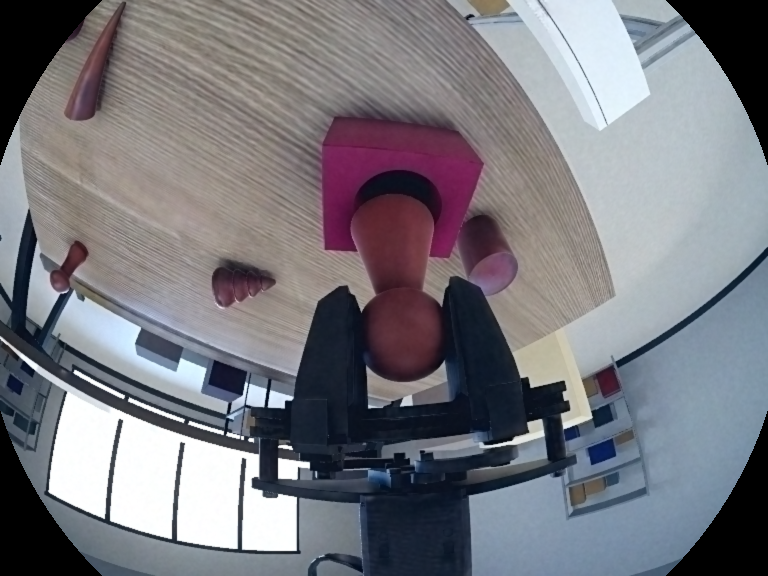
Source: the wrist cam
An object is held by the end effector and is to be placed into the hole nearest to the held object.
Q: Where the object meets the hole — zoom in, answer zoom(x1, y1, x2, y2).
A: zoom(230, 50, 570, 390)
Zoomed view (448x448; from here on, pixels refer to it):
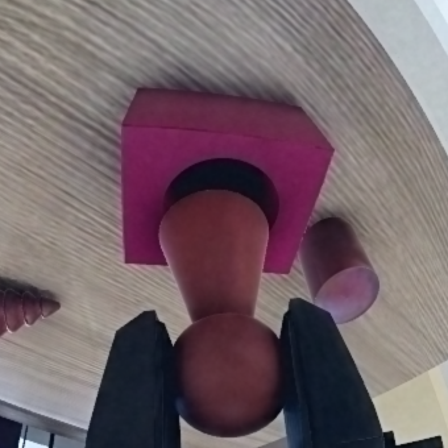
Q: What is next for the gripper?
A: Move the object 3 mm right and 8 mm toward the camera. Then push it straight in.
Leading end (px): (213, 234)
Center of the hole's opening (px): (221, 210)
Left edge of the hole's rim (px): (163, 217)
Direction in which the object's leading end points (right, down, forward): [-0.04, -0.78, 0.63]
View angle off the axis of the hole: 34°
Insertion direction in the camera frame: [-0.03, -0.77, 0.64]
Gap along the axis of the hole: 3 mm
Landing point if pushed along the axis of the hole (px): (213, 230)
